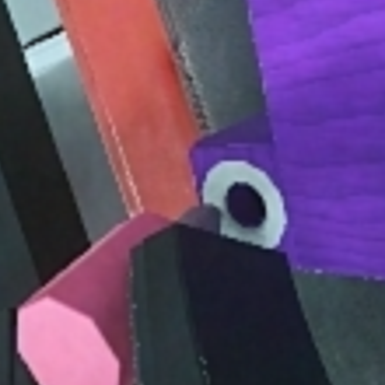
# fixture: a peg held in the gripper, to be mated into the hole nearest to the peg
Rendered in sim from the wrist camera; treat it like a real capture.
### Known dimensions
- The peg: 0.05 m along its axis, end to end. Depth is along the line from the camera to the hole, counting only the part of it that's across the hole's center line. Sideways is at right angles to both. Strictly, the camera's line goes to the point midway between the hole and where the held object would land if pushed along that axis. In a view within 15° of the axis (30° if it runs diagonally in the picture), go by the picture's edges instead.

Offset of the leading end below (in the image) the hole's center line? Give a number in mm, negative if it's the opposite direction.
-2
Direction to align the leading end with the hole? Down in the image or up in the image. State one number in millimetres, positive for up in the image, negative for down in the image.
-2
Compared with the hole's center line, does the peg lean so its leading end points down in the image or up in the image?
Up
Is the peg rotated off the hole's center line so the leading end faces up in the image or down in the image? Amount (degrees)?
Up, 9°
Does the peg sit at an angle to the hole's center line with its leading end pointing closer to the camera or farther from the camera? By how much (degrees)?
Farther, 5°
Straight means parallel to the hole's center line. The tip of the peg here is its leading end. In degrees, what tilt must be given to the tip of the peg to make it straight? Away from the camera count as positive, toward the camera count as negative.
-5°
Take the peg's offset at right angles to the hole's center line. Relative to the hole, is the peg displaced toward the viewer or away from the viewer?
Away from the viewer
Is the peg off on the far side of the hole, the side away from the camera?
Yes
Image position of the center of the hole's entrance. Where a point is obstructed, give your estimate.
(242, 207)
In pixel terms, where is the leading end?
(213, 213)
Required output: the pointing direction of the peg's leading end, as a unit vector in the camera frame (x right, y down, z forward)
[0.56, -0.32, 0.76]
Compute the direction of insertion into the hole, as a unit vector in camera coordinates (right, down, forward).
[0.70, -0.24, 0.68]
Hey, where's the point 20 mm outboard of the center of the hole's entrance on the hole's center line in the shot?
(179, 244)
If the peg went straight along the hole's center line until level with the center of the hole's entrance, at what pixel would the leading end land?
(223, 207)
